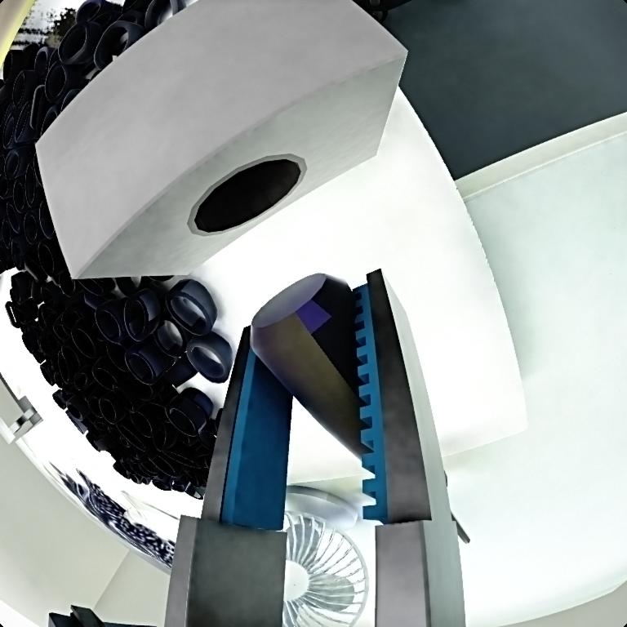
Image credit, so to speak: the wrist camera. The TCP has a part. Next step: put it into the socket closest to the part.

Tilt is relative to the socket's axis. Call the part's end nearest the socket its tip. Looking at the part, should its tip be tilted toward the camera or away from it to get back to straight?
away

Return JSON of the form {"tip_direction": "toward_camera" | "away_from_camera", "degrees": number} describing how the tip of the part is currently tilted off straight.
{"tip_direction": "toward_camera", "degrees": 17}

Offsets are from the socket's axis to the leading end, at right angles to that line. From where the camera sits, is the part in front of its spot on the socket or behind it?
in front

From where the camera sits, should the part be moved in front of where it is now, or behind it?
behind

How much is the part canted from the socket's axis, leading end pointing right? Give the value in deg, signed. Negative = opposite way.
-4
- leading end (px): (286, 297)
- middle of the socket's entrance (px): (249, 198)
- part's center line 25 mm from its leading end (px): (343, 376)
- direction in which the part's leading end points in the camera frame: [-0.54, -0.77, -0.35]
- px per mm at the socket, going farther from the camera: 1.5
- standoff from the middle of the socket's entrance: 25.1 mm
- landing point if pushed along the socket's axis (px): (230, 203)
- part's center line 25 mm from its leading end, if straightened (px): (344, 392)
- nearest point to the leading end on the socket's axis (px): (303, 287)
